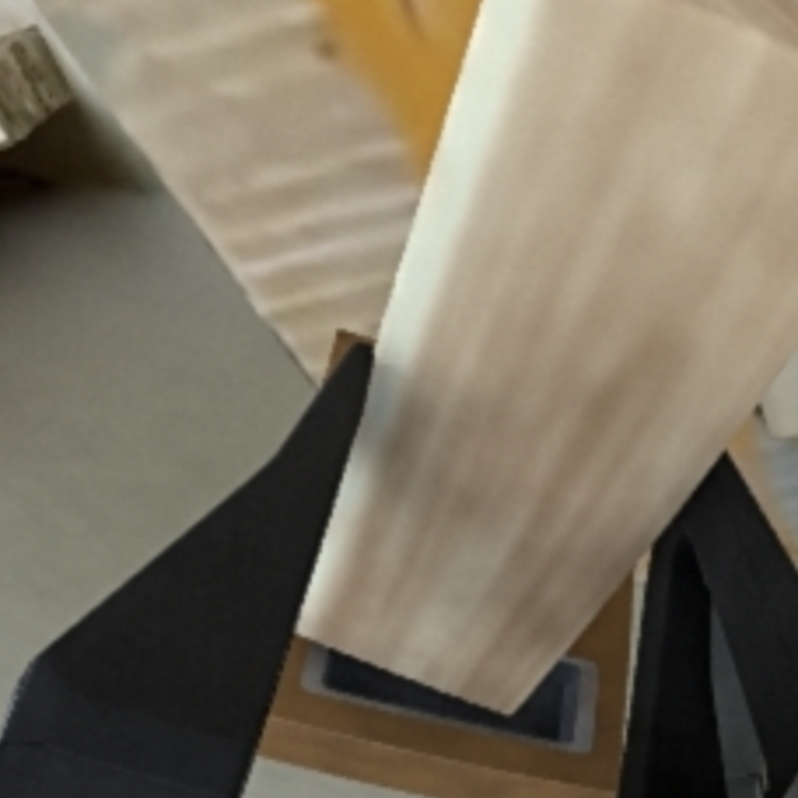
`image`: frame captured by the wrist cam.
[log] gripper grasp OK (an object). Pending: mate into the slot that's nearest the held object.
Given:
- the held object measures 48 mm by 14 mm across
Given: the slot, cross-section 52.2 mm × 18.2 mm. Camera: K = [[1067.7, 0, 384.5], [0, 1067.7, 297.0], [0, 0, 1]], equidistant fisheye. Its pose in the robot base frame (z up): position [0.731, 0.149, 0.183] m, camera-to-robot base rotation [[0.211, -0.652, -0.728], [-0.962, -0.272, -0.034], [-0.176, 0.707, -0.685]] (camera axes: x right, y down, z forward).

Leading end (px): (409, 647)
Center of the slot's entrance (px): (456, 677)
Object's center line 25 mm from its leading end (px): (440, 591)
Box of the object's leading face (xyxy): [284, 575, 528, 719]
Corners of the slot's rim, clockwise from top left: (338, 606), (581, 665), (573, 745), (320, 687)
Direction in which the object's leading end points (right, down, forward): [-0.21, 0.68, 0.71]
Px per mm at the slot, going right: 4.8
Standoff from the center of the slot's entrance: 1.2 mm
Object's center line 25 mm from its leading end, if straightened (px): (440, 595)
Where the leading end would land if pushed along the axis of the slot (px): (407, 650)

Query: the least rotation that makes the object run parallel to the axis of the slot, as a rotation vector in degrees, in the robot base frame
[0, -2, 0]

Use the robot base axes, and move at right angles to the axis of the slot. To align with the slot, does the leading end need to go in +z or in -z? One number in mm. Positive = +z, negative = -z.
3.5

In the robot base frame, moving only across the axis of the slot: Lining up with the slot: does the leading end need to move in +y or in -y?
-y

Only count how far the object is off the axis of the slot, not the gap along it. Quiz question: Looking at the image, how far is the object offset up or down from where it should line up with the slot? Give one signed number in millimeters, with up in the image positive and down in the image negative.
+5.3 mm

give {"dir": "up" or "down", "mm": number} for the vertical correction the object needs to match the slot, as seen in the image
{"dir": "down", "mm": 5.3}

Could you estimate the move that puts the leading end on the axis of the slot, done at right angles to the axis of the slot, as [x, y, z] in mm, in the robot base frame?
[0.0, -10.7, 3.5]

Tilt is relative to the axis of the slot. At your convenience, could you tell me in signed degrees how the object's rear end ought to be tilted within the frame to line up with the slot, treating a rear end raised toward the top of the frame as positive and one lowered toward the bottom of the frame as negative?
-2°

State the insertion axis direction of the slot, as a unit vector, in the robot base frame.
[-1.00, 0.00, 0.00]

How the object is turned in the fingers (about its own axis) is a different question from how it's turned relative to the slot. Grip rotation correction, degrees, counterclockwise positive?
+9°

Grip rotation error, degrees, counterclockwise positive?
-9°

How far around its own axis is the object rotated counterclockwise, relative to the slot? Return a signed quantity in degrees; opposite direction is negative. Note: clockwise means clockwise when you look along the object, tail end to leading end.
-9

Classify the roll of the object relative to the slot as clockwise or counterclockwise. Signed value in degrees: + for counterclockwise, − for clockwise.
-9

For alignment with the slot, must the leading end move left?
No
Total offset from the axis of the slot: 11.2 mm
